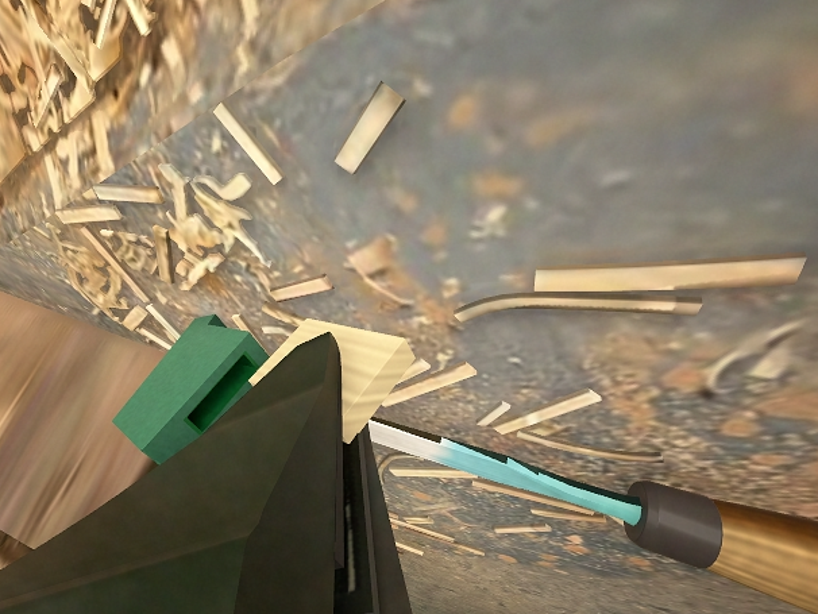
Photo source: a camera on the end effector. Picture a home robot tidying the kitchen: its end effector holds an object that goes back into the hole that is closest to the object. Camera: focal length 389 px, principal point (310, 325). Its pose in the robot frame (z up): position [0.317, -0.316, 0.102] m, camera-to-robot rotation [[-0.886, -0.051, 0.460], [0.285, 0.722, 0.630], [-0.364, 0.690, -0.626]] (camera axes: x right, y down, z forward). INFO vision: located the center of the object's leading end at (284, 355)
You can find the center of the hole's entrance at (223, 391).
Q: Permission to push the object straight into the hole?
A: Not yet. Swing the object's tail end 4.5 degrees toward the top of the picture and 2.2 degrees further from the camera, pivoting on its leading end. Shift the object 18.6 mm toward the bottom of the picture and 4.6 mm nearer to the camera. Then slide it straight in.
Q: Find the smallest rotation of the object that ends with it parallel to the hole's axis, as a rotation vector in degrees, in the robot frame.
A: [1, -5, 0]
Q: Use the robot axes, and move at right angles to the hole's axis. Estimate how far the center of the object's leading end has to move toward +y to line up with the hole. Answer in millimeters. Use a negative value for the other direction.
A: +5.3
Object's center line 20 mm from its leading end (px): (320, 368)
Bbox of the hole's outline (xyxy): [186, 353, 256, 432]
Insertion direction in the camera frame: [-0.65, -0.07, 0.76]
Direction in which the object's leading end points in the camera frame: [-0.59, -0.13, 0.79]
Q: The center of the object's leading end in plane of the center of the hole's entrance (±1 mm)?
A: No
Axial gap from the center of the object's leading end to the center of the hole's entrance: 22.9 mm
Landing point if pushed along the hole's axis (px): (249, 347)
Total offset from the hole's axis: 19.1 mm
